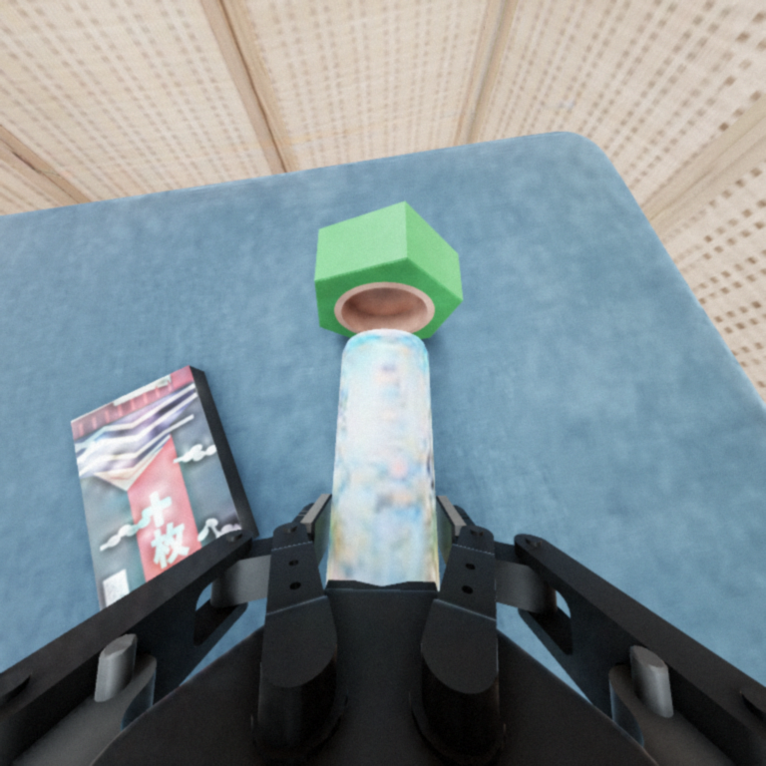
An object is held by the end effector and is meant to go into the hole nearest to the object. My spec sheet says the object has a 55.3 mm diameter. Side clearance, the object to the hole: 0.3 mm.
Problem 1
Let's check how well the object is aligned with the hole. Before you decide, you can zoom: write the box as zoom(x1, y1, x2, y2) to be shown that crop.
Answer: zoom(170, 210, 620, 660)
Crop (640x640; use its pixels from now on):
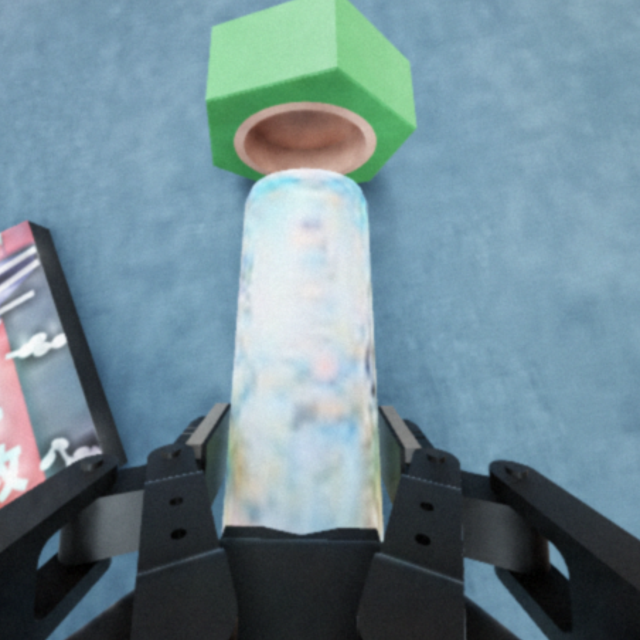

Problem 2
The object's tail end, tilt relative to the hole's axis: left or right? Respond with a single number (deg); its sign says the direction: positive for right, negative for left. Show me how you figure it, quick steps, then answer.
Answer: Leading end at (306, 196)
50 mm back along its center line: (305, 304)
If it were straight, that would be at (306, 304)
The difference has a component of 1.9 px left
At about 2.36 px/mm, that's 1.9 / 2.36 = 0.8 mm
Its tail end leans asin(0.8 / 50) = 1° that way, so its leading end points right
Answer: -1

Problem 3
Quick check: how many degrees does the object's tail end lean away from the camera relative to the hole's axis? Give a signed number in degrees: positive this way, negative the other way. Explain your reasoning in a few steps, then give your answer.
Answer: If it were straight, the object would be seen about 66° from end-on
It's seen about 64° from end-on
Its tail end leans 66 - 64 = 2° towards the camera, so its leading end points away from the camera
Answer: -2

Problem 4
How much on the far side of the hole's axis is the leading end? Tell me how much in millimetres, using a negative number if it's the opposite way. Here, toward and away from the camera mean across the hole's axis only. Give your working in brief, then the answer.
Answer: Leading end at (306, 196), hole at (305, 149)
Gap along the axis ≈ 20.6 mm
Pushed straight in, it lands at (306, 156)
Its miss has a component of 6.7 px away from the camera
Scale that way ≈ 1.13 px/mm
Offset = 6.7 / 1.13 = 5.9 mm
Answer: 5.9
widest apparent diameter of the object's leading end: 111 px
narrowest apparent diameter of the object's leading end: 50 px
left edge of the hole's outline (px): (244, 150)
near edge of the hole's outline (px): (304, 109)
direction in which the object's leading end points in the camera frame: [0.01, -0.96, 0.30]
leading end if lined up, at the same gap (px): (305, 190)
